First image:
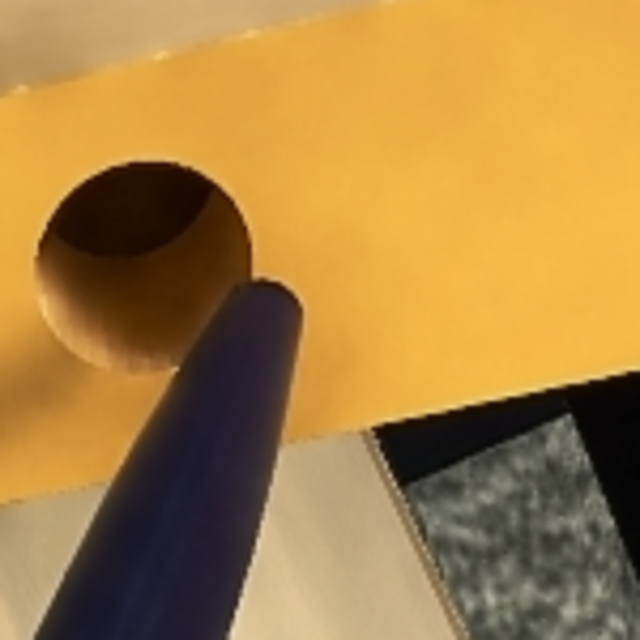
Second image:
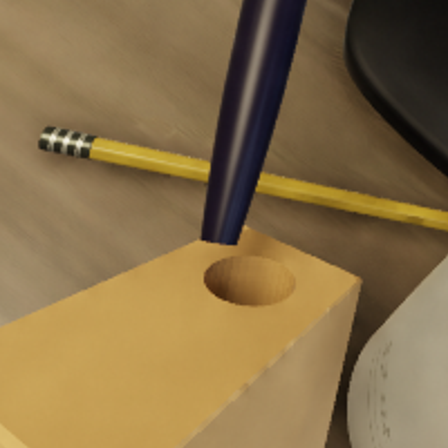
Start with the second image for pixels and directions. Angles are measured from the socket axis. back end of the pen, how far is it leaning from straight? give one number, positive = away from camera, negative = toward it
+23.5°
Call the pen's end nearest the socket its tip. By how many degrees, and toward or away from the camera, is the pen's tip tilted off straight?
23.5 degrees, toward the camera.
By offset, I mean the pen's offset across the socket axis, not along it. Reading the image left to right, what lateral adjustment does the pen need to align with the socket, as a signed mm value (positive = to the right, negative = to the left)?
+5.5 mm
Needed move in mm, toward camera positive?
-4.0 mm
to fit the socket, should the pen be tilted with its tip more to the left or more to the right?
right
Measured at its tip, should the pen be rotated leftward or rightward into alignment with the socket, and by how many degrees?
Rightward, 1.8°
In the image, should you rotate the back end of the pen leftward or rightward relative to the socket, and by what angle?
Leftward, 1.8°
